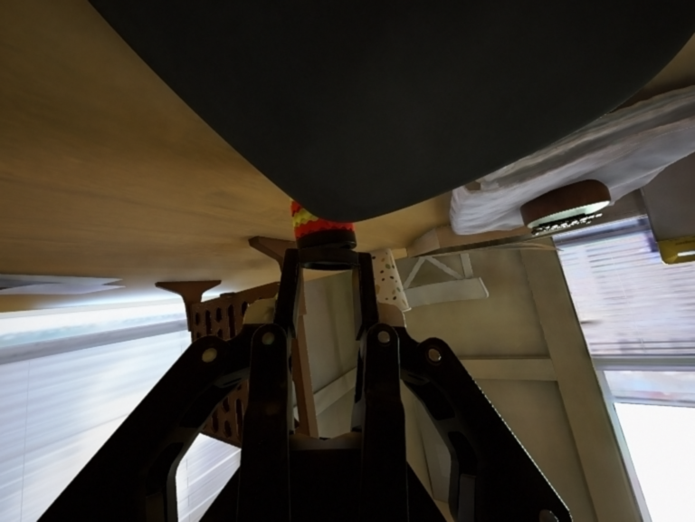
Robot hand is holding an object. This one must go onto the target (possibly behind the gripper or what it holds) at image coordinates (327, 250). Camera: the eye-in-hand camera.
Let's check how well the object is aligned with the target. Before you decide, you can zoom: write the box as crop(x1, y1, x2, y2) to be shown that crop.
crop(250, 170, 400, 320)
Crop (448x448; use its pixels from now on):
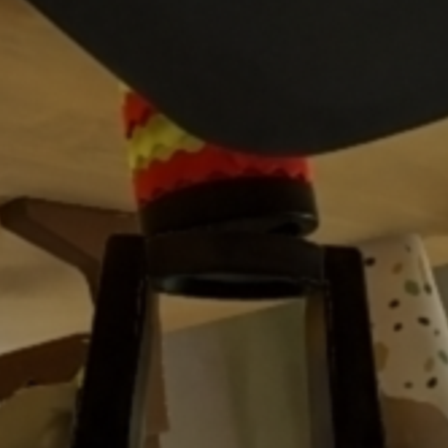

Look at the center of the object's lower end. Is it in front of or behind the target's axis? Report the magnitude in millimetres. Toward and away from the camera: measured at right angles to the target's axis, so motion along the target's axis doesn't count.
Hard to tell from this view: somewhere between 16.0 mm in front and 6.0 mm in front. I'd look again from closer, or from another side.

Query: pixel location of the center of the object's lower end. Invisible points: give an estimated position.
(234, 250)

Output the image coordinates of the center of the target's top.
(231, 240)

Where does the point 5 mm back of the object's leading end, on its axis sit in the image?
(233, 280)

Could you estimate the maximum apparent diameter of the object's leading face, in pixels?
186 px

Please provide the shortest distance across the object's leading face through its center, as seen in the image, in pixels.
38 px

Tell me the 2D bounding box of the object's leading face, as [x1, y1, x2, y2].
[140, 228, 326, 267]

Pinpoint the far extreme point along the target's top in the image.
(234, 257)

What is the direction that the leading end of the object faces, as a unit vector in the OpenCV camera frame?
[0.02, -0.98, 0.17]

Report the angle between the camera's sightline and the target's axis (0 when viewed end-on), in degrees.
77.8 degrees

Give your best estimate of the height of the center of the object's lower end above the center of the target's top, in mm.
3.4 mm

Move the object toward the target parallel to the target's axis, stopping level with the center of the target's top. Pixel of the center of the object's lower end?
(231, 231)
